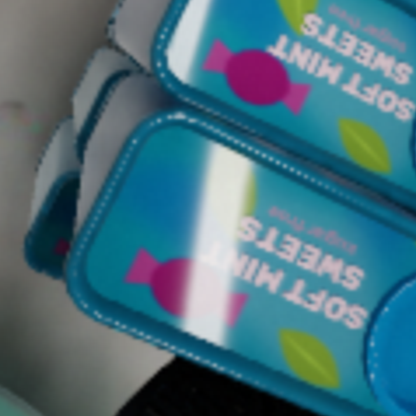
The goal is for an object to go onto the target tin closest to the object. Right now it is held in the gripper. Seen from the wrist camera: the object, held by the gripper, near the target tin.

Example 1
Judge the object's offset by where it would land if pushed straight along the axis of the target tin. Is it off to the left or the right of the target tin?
right
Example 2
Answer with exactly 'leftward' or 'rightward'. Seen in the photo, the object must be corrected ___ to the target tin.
leftward
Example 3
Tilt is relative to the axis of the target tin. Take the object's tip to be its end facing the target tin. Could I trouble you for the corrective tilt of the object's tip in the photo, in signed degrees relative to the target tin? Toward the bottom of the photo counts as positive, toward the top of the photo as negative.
-3°
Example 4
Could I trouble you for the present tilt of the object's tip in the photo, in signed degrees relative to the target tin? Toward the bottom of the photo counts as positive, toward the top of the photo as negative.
+3°
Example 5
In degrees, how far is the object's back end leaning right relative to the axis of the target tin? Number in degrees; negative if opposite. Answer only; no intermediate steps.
-2
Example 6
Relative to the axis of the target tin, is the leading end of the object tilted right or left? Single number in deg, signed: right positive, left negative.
2
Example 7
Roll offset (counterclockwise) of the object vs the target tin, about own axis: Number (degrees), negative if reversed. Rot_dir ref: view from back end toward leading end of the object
-1
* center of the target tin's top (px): (205, 162)
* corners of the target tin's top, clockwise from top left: (114, 59), (332, 162), (287, 255), (63, 161)
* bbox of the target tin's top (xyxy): [63, 59, 332, 255]
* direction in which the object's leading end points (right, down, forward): [-0.19, -0.03, 0.98]
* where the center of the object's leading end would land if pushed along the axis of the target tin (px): (212, 161)
